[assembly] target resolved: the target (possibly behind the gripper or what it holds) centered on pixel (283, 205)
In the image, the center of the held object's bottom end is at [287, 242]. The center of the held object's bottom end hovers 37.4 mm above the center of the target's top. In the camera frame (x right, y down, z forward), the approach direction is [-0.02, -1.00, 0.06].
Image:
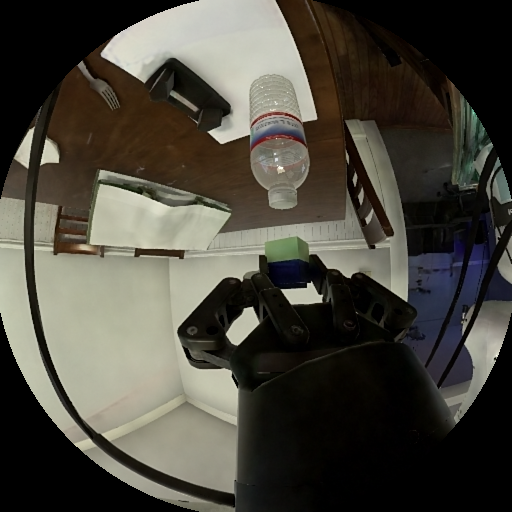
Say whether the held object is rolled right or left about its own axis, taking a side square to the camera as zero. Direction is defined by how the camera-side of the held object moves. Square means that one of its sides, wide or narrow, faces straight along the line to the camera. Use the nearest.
left
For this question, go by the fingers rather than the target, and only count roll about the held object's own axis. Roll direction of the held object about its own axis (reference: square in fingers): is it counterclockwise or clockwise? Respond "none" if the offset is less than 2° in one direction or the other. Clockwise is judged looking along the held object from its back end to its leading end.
counterclockwise
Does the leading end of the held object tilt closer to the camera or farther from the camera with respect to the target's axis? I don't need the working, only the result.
farther
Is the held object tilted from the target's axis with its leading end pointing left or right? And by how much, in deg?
2° left
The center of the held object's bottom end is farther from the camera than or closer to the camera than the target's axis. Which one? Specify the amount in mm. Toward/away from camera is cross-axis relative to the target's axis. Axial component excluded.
Unclear from this view: probably between 11.0 mm closer and 2.0 mm farther. A closer look or another angle would help.
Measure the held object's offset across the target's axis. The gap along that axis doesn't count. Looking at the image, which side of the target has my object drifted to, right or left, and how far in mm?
Right, 2.1 mm
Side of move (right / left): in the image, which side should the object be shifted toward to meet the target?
Left
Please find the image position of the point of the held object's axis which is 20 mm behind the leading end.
[288, 263]
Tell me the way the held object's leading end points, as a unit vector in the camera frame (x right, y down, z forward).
[-0.03, -0.98, 0.19]
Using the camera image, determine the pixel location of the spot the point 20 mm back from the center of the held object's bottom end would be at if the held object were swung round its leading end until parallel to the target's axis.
[288, 264]
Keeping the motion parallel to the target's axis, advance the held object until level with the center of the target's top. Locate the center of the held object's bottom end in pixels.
[285, 205]
